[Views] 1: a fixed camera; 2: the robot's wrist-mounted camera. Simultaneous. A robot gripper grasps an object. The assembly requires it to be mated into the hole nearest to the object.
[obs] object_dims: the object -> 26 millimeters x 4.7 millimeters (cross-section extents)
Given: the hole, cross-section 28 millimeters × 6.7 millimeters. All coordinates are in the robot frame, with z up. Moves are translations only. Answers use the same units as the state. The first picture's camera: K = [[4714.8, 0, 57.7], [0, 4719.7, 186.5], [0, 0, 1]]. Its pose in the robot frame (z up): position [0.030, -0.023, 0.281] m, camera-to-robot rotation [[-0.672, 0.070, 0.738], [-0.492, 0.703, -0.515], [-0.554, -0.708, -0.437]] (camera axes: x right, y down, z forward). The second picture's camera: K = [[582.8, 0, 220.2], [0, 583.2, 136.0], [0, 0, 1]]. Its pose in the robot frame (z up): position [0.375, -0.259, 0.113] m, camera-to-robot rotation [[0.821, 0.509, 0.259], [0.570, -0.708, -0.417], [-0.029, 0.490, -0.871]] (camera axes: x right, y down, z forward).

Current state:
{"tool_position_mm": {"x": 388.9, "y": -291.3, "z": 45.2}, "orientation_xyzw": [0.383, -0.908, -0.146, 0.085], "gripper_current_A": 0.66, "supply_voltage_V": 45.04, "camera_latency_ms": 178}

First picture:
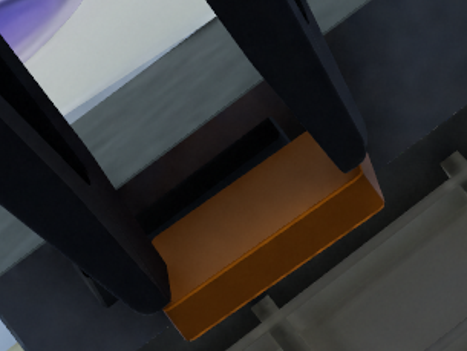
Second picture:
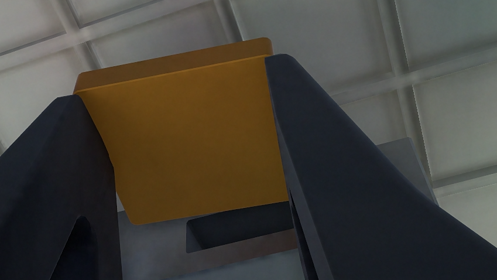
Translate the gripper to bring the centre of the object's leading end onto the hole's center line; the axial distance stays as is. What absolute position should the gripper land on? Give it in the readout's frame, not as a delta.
{"x": 393.6, "y": -285.4, "z": 46.6}
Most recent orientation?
[0.383, -0.908, -0.146, 0.085]
